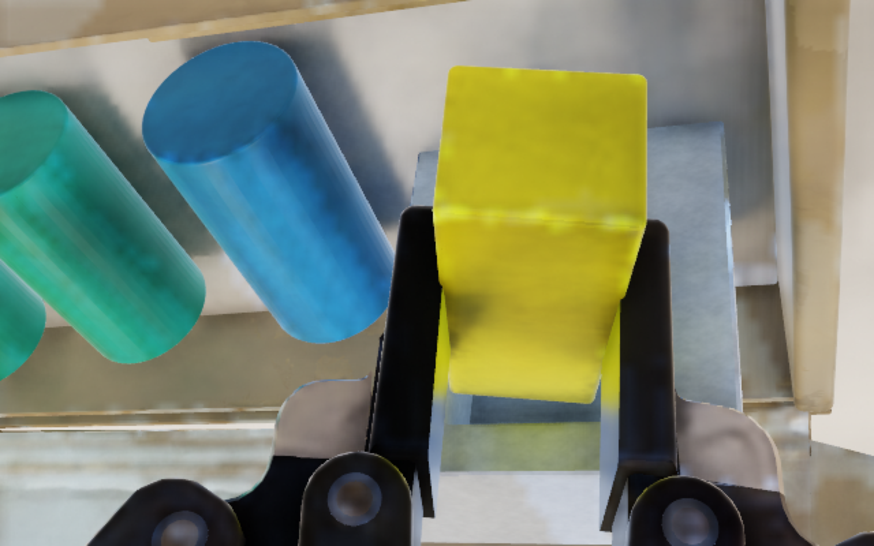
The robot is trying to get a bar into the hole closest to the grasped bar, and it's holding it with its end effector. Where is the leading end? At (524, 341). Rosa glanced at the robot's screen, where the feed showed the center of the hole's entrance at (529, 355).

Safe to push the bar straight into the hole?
No. Swing the bar's back end 10.0° left and 13.4° away from the camera, pivoting on its leading end. Then guide it straight in.
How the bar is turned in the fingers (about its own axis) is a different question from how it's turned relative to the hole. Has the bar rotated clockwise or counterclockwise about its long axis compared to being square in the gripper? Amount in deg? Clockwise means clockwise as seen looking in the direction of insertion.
Clockwise, 0.2°
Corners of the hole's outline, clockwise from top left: (457, 298), (614, 288), (611, 421), (442, 425)
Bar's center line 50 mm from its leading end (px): (539, 186)
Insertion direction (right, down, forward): [0.27, 0.57, 0.78]
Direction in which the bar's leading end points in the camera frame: [0.04, 0.44, 0.90]
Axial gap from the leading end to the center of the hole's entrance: 4.4 mm
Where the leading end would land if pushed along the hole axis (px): (529, 354)
